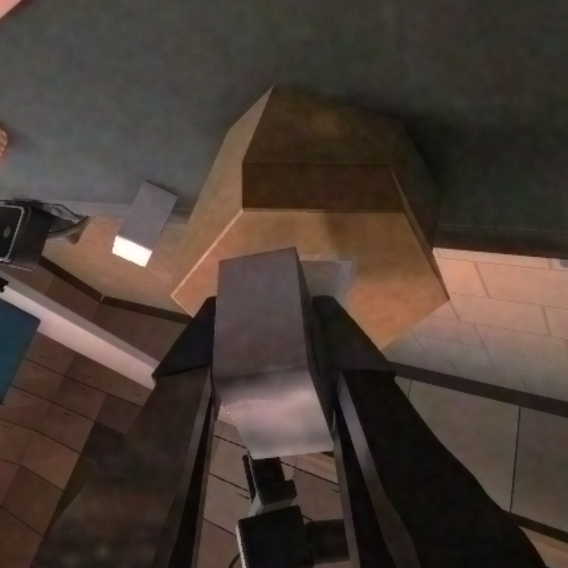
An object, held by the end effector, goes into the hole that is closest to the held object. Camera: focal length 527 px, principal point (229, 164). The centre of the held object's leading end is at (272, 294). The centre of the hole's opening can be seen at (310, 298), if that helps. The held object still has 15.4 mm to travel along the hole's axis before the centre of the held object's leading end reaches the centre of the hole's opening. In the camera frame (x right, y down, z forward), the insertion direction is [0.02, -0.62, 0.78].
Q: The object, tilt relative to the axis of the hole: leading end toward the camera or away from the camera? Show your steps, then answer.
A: Leading end at (272, 294)
30 mm back along its center line: (277, 392)
If it were straight, that would be at (278, 396)
The difference has a component of 3.4 px toward the camera
At about 2.12 px/mm, that's 3.4 / 2.12 = 1.6 mm
Its back end leans asin(1.6 / 30) = 3° that way, so its leading end points away from the camera
=> away
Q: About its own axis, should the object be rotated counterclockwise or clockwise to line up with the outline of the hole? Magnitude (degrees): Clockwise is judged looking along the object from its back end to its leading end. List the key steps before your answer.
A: Across its leading end, its midline runs from (237, 300) to (308, 288)
Matched to the hole, that would run from (235, 294) to (308, 295)
So it's rolled about 16° counterclockwise
=> clockwise, 16°
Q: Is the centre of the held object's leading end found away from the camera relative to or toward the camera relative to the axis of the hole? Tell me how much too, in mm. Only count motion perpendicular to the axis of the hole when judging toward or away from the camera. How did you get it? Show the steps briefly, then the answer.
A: Leading end at (272, 294), hole at (310, 298)
Gap along the axis ≈ 15.4 mm
Pushed straight in, it lands at (269, 254)
Its miss has a component of 47.4 px toward the camera
Scale that way ≈ 2.0 px/mm
Offset = 47.4 / 2.0 = 23.7 mm
=> toward, 23.7 mm
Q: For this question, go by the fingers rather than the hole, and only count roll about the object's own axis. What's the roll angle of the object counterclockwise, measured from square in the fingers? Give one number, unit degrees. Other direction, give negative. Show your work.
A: Across its leading end, its midline runs from (237, 300) to (308, 288)
Square in the fingers, that would run from (235, 294) to (308, 295)
So it's rolled about 15° counterclockwise
=> 15
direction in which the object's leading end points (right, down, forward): [0.03, -0.58, 0.81]
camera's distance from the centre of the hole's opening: 18.5 cm
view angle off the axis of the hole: 53°
